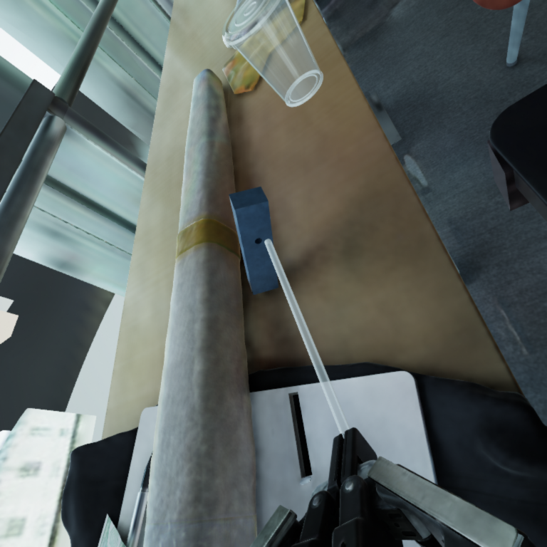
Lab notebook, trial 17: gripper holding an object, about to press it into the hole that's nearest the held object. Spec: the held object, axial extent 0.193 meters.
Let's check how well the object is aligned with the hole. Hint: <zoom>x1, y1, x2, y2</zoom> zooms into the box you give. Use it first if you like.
<zoom>210, 190, 310, 290</zoom>
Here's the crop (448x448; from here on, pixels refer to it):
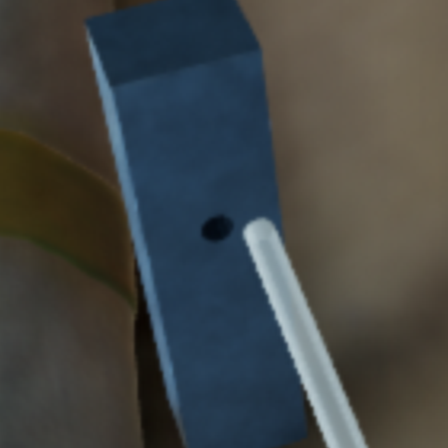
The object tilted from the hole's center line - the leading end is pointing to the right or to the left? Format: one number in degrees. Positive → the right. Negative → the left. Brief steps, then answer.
Leading end at [259, 230]
50 mm back along its center line: [336, 420]
If it were straight, that would be at [341, 416]
The difference has a component of 5.8 px to the left
At about 5.86 px/mm, that's 5.8 / 5.86 = 1.0 mm
Its back end leans asin(1.0 / 50) = 1° that way, so its leading end points to the right
Answer: 1
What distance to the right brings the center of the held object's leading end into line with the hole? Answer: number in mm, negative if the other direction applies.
-7.4
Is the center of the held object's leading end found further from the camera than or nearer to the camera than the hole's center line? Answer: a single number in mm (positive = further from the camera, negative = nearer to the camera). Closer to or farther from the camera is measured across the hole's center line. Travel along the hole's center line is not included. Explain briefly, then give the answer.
Leading end at [259, 230], hole at [217, 228]
Gap along the axis ≈ 9.0 mm
Pushed straight in, it lands at [246, 201]
Its miss has a component of 13.6 px nearer to the camera
Scale that way ≈ 3.75 px/mm
Offset = 13.6 / 3.75 = 3.6 mm
Answer: -3.6
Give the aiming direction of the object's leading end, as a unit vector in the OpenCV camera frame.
[-0.28, -0.71, 0.65]
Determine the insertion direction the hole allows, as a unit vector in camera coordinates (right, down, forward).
[-0.29, -0.70, 0.66]
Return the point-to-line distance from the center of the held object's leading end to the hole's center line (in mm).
8.2
